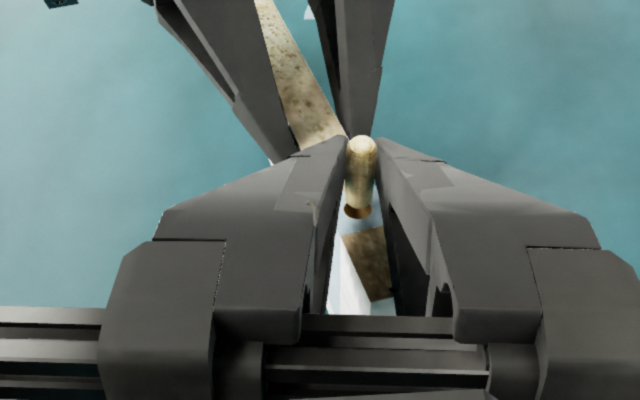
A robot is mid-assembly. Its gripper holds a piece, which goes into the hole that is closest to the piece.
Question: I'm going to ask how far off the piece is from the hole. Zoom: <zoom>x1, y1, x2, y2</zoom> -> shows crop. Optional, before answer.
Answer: <zoom>310, 90, 470, 250</zoom>
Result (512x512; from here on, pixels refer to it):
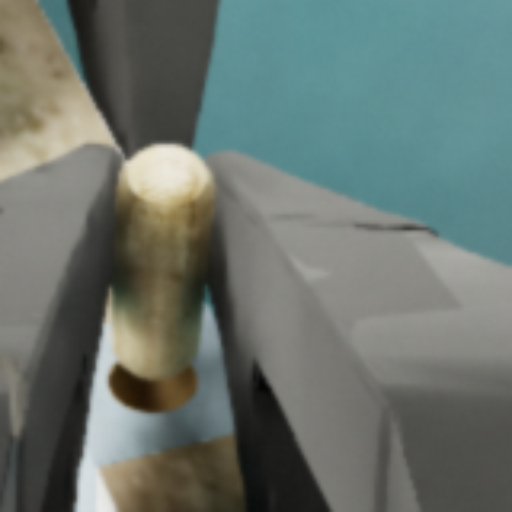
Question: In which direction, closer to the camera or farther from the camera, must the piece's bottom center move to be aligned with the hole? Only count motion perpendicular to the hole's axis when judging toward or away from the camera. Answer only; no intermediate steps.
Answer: Closer
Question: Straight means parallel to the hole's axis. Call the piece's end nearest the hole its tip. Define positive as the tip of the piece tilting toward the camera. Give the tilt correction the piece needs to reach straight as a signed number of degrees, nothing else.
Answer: 12
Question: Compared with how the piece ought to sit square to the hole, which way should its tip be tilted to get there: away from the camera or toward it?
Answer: Toward it
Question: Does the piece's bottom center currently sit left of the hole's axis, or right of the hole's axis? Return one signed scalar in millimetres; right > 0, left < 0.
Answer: +0.1
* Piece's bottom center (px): (154, 350)
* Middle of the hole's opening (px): (152, 381)
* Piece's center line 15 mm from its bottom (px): (161, 249)
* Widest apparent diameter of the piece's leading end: 88 px
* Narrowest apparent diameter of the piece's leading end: 72 px
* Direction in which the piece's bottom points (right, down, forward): [0.01, 0.57, 0.82]
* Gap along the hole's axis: 1.8 mm
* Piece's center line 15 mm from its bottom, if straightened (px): (155, 222)
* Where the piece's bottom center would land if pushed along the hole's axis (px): (154, 364)
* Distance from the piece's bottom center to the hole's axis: 2.1 mm
